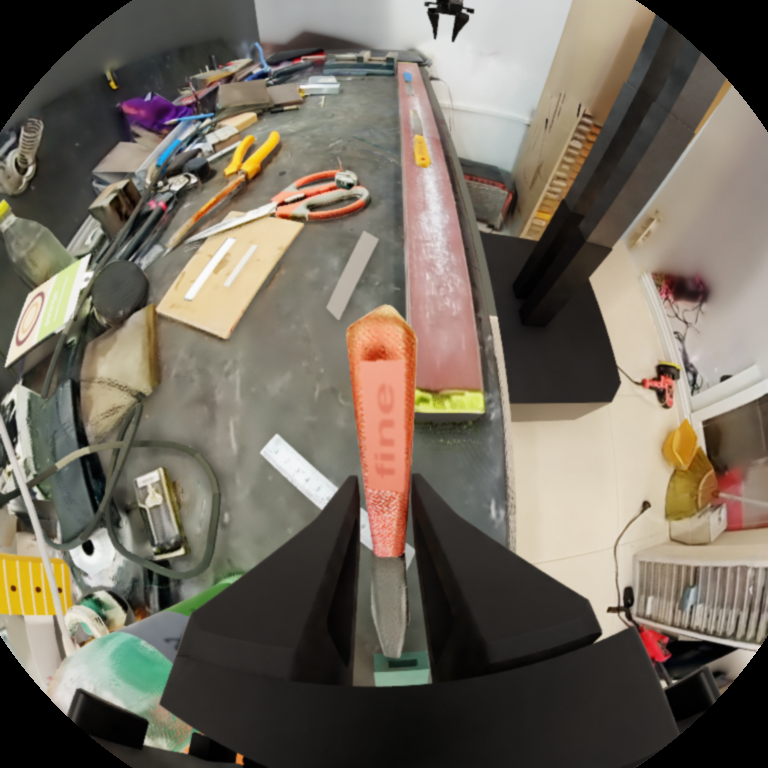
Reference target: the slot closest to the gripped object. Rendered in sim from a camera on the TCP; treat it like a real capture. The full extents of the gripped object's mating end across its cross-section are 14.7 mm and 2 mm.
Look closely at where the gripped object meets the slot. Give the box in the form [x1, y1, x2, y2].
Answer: [330, 590, 440, 700]
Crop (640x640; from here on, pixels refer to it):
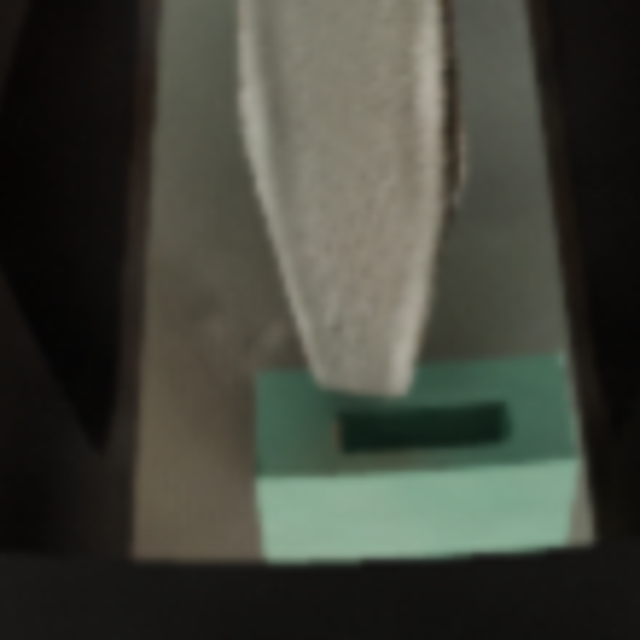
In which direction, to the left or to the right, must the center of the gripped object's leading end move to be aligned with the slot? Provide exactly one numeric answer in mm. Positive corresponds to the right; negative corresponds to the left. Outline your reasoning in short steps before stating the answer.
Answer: Leading end at [361, 389], slot at [422, 428]
Gap along the axis ≈ 4.0 mm
Pushed straight in, it lands at [362, 406]
Its miss has a component of 60.9 px to the left
Scale that way ≈ 9.93 px/mm
Offset = 60.9 / 9.93 = 6.1 mm
=> 6.1
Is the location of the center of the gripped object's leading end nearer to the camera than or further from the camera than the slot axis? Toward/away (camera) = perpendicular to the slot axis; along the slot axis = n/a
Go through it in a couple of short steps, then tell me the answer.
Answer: Leading end at [361, 389], slot at [422, 428]
Gap along the axis ≈ 4.0 mm
Pushed straight in, it lands at [362, 406]
Its miss has a component of 23.3 px further from the camera
Scale that way ≈ 7.63 px/mm
Offset = 23.3 / 7.63 = 3.1 mm
=> further
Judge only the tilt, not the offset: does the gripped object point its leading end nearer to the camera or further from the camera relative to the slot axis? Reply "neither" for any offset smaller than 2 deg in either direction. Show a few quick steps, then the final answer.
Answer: Leading end at [361, 389]
50 mm back along its center line: [354, 143]
If it were straight, that would be at [354, 115]
The difference has a component of 27.4 px nearer to the camera
At about 8.75 px/mm, that's 27.4 / 8.75 = 3.1 mm
Its back end leans asin(3.1 / 50) = 4° that way, so its leading end points further from the camera
=> further
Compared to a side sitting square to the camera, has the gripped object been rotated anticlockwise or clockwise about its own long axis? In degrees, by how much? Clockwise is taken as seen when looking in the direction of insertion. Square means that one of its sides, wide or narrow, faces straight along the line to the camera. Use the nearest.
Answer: clockwise, 11 deg
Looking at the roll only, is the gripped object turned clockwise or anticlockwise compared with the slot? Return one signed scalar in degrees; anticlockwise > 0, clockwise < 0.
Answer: -13
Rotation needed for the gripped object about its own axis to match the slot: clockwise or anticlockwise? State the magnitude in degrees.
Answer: anticlockwise, 13 deg
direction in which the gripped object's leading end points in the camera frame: [0.03, 0.97, 0.25]
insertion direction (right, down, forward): [0.03, 0.98, 0.19]
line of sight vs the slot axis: 28 deg
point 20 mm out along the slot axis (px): [425, 337]
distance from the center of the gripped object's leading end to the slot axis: 6.9 mm
